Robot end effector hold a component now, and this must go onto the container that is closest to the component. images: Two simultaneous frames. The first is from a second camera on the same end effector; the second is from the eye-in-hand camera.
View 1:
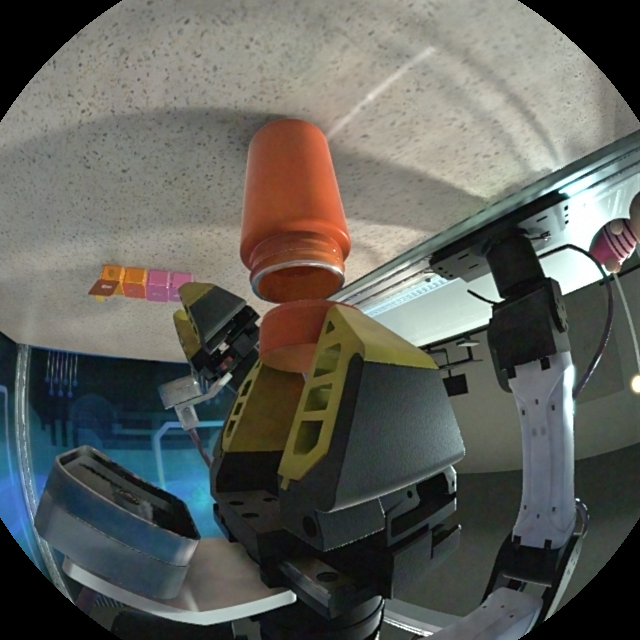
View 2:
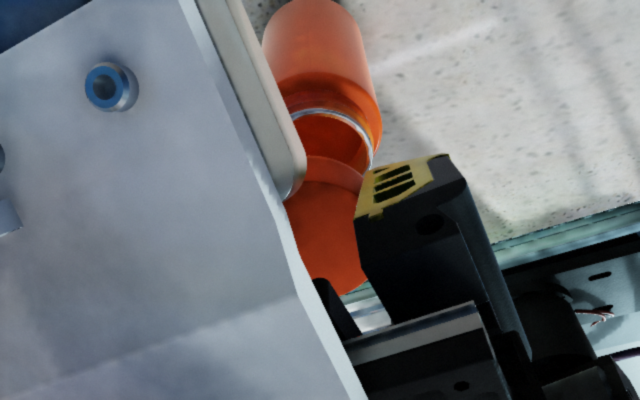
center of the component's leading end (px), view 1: (314,324)
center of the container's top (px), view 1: (298,287)
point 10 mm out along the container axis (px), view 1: (300,308)
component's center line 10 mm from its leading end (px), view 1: (314,344)
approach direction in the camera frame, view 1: [-0.11, -0.94, 0.31]
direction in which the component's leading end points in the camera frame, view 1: [-0.01, -0.91, 0.41]
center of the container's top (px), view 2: (317,159)
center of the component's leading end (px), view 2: (310,216)
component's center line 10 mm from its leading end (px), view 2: (310,231)
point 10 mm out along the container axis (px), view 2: (317,176)
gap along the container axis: 12.7 mm
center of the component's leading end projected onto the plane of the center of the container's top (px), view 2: (310,194)
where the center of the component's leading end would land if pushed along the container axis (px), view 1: (311,299)

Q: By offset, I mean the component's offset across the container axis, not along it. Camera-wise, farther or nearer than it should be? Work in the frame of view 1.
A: Farther

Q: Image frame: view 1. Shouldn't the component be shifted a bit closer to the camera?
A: Yes

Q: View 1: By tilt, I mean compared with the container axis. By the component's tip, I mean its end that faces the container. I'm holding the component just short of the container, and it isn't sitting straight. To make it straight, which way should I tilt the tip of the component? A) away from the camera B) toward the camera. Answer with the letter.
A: B

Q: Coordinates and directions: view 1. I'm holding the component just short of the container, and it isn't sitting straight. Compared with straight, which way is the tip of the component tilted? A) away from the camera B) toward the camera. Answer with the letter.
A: A

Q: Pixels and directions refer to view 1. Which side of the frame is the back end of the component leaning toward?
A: Left

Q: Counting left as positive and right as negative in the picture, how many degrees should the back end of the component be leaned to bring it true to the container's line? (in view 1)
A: -6°

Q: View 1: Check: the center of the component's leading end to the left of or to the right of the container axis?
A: right

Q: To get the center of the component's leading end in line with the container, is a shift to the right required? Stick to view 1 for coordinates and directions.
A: no

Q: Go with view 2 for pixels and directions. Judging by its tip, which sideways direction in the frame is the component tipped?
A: Right

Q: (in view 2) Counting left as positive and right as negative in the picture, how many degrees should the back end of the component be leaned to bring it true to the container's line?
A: -2°
